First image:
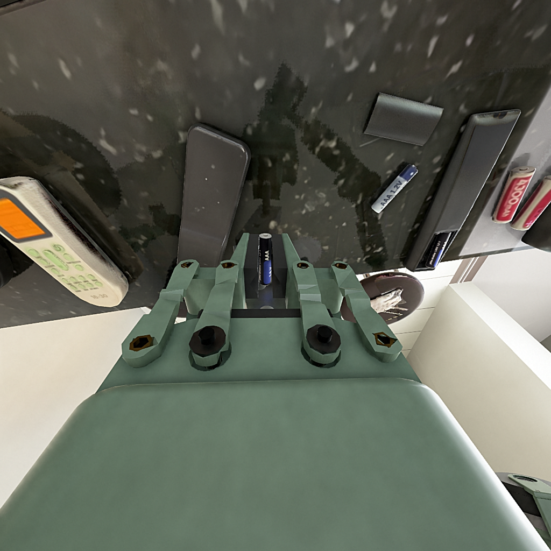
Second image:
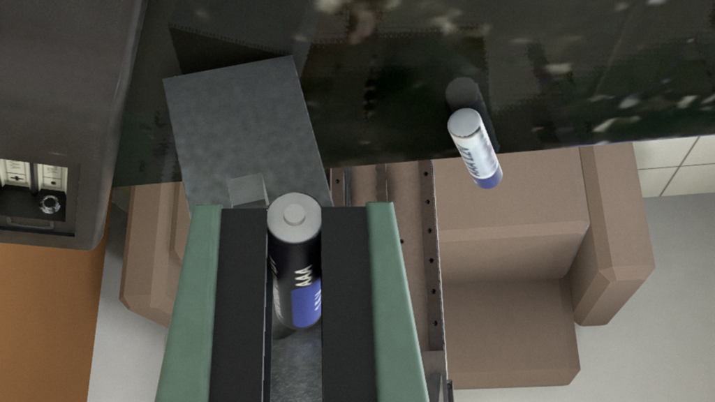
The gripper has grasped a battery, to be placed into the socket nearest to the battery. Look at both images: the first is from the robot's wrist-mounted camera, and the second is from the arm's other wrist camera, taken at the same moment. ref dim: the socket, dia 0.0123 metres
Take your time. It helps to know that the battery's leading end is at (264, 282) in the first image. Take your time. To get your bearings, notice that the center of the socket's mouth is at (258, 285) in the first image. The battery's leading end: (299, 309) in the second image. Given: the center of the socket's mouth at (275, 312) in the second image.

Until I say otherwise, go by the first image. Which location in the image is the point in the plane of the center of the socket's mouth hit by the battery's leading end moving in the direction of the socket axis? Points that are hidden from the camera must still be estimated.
(264, 285)
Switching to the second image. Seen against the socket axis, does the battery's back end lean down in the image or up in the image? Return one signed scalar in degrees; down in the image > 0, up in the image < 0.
-7.9
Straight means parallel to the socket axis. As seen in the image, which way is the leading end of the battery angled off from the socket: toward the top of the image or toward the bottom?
bottom
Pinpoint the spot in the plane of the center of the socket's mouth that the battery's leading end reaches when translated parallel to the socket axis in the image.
(299, 312)
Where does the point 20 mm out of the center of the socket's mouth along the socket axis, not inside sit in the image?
(272, 290)
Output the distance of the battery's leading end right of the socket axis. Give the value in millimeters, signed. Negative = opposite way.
5
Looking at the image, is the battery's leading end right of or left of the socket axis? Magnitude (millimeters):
5 mm right
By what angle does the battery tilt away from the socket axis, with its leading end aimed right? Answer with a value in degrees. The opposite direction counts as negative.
1.3
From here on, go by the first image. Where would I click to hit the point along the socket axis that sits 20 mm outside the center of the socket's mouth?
(259, 267)
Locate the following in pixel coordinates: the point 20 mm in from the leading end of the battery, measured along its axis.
(265, 262)
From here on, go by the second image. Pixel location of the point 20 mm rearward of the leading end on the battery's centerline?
(297, 272)
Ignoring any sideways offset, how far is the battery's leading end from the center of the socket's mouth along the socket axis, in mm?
3 mm
